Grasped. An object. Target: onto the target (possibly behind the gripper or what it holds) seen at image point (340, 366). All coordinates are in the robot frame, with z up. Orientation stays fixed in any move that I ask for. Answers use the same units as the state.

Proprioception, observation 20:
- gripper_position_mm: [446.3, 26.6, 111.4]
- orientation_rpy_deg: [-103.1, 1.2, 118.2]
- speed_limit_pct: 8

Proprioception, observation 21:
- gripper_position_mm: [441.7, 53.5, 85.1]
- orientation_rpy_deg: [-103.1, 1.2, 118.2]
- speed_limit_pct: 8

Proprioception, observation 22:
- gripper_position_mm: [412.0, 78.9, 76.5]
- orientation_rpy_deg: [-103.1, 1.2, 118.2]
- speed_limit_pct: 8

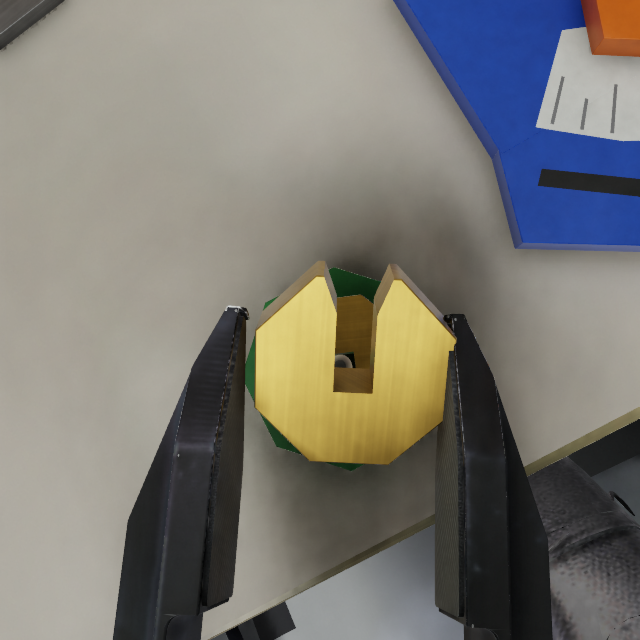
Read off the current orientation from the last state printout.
[-103.1, 1.2, 118.2]
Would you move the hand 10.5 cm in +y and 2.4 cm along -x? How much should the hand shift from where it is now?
[-24.0, 105.0, 0.0]
